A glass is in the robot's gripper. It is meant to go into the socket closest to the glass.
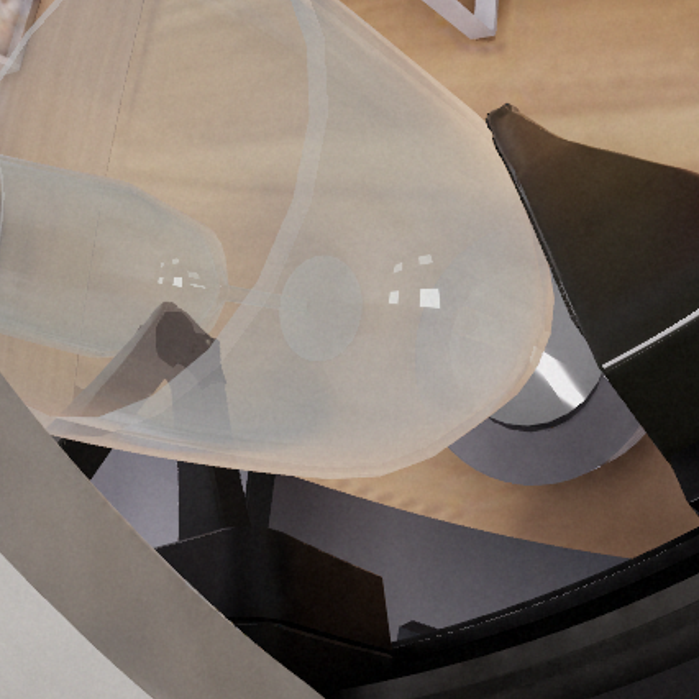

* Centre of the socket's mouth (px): [528, 352]
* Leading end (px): [526, 344]
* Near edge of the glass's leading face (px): [608, 346]
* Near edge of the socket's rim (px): [606, 354]
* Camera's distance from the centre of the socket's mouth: 28.6 cm
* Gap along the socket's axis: 27.6 mm
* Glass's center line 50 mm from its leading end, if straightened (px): [460, 340]
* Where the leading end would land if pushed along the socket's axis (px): [554, 345]
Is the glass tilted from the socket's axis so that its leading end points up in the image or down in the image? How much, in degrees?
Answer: Down, 4 degrees
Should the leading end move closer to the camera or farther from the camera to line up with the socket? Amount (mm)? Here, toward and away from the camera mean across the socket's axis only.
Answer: Farther, 11.0 mm
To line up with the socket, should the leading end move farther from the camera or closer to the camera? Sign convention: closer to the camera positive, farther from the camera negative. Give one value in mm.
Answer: -11.0
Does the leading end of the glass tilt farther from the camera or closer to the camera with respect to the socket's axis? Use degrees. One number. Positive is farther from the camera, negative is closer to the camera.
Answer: 9
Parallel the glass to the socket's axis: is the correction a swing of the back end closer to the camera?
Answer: No
